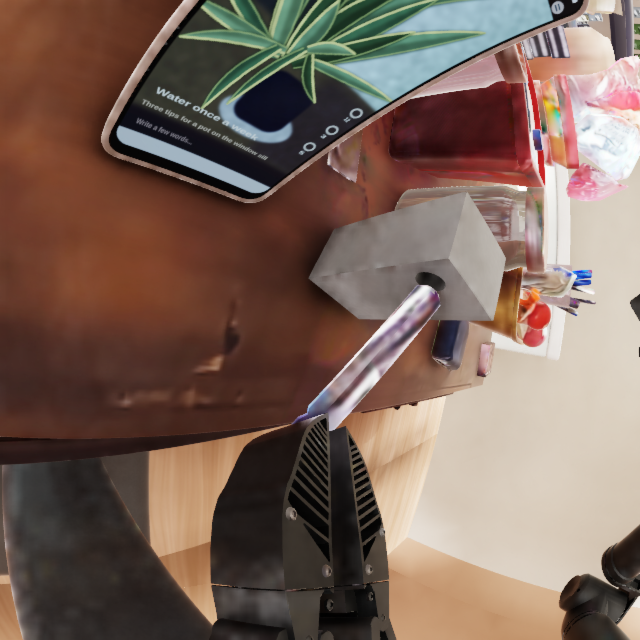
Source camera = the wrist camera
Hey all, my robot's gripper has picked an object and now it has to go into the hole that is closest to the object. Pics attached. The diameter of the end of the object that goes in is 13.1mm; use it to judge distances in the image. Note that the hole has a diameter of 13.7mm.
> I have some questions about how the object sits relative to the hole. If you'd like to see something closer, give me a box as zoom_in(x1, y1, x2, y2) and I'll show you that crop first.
zoom_in(300, 240, 490, 430)
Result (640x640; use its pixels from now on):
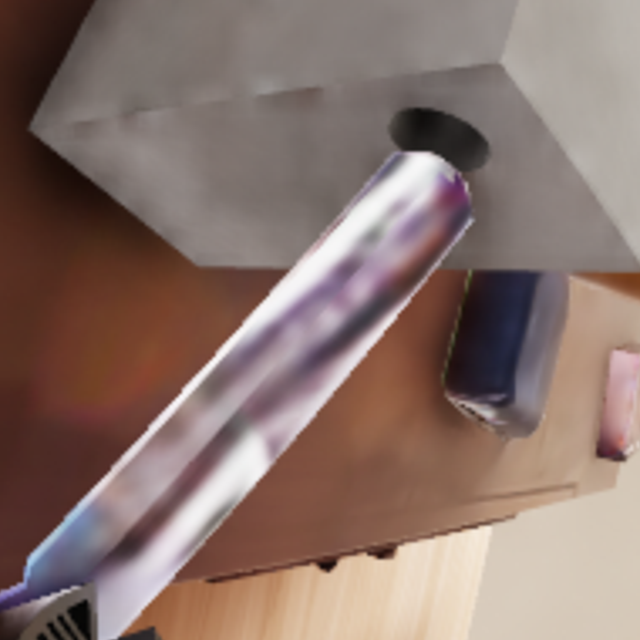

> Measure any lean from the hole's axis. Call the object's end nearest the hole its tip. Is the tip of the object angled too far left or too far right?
Too far right

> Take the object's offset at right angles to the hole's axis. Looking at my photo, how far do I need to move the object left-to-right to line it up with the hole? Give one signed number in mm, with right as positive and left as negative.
-1.8 mm

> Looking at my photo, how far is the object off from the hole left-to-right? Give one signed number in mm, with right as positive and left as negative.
+1.8 mm

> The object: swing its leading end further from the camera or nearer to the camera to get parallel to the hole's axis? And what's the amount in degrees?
further, 6°

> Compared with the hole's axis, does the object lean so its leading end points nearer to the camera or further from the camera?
nearer

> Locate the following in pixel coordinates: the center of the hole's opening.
(439, 141)

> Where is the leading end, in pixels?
(442, 174)

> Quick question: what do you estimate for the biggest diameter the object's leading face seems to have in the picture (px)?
87 px

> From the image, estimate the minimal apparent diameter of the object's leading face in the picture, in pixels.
32 px

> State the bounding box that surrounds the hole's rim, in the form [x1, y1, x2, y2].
[387, 107, 491, 172]

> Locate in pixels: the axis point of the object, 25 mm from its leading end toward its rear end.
(317, 324)

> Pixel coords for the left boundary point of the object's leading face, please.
(408, 148)

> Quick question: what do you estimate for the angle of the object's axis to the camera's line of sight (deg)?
68°

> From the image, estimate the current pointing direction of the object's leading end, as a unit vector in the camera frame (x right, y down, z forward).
[0.67, -0.73, 0.10]

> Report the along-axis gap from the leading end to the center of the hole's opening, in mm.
4.3 mm

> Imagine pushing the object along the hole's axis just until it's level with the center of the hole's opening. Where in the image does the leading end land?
(451, 146)

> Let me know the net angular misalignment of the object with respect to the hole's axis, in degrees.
20°
